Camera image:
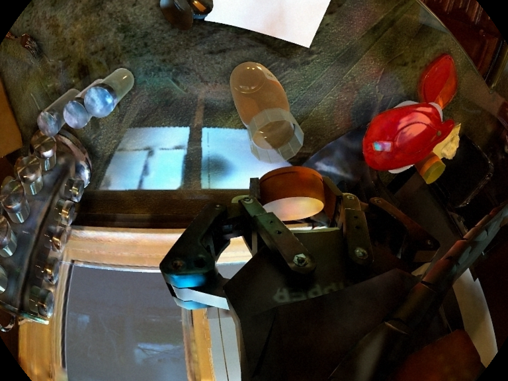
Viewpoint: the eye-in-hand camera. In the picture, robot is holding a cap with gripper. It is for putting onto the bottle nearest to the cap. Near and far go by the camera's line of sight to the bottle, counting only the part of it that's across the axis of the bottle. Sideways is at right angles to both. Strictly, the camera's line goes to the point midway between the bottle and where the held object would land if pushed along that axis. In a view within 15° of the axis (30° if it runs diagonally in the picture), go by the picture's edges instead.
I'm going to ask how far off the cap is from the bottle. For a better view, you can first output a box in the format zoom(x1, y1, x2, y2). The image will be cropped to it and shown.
zoom(190, 80, 360, 250)
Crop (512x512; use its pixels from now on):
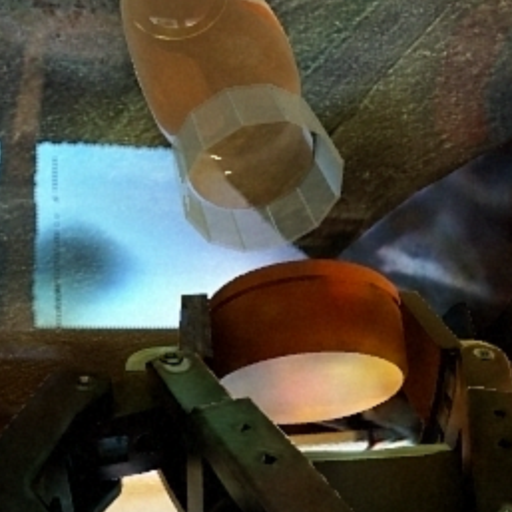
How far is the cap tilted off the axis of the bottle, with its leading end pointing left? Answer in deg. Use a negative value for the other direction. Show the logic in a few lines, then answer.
Leading end at (301, 312)
20 mm back along its center line: (307, 379)
If it were straight, that would be at (322, 369)
The difference has a component of 17.8 px left
At about 3.89 px/mm, that's 17.8 / 3.89 = 4.6 mm
Its tail end leans asin(4.6 / 20) = 13° that way, so its leading end points right
Answer: -13
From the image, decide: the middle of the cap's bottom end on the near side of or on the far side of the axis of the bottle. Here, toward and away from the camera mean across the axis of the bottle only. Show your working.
Leading end at (301, 312), bottle at (265, 189)
Gap along the axis ≈ 29.9 mm
Pushed straight on, it lands at (273, 240)
Its miss has a component of 50.5 px to the far side
Scale that way ≈ 2.53 px/mm
Offset = 50.5 / 2.53 = 20.0 mm
Answer: Far side
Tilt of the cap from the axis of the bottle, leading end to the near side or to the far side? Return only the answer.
Near side
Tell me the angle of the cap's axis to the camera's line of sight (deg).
61°
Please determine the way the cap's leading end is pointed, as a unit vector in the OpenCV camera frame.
[-0.01, -0.88, 0.47]
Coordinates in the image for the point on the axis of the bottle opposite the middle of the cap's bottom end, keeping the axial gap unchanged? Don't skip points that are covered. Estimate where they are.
(295, 260)
